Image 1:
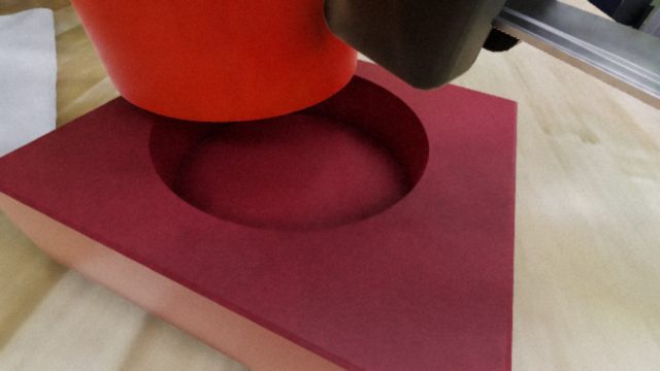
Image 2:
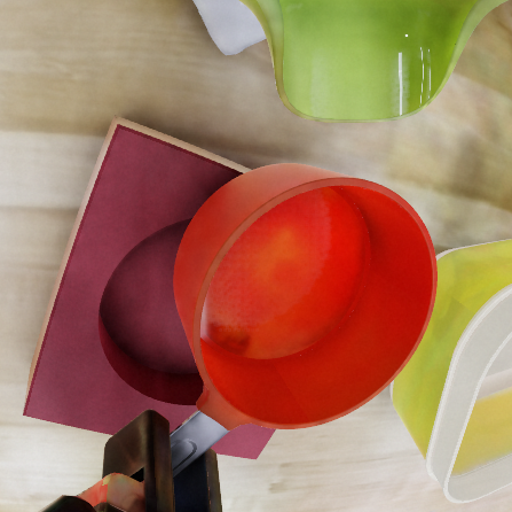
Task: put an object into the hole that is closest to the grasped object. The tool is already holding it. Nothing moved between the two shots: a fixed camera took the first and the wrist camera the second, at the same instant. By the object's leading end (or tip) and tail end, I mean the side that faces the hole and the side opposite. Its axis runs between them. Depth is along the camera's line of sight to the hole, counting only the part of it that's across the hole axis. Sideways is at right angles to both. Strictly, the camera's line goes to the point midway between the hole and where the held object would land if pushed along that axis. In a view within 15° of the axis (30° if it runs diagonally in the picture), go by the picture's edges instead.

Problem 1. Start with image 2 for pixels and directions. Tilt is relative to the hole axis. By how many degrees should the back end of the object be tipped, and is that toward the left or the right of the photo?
3°, toward the left.
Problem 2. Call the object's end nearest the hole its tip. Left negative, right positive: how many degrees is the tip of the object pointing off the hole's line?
-3°
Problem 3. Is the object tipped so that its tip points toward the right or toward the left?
Its tip points toward the left.
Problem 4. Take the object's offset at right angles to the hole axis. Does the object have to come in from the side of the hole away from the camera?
No
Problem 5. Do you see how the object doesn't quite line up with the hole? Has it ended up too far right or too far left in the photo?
It's ended up too far right.
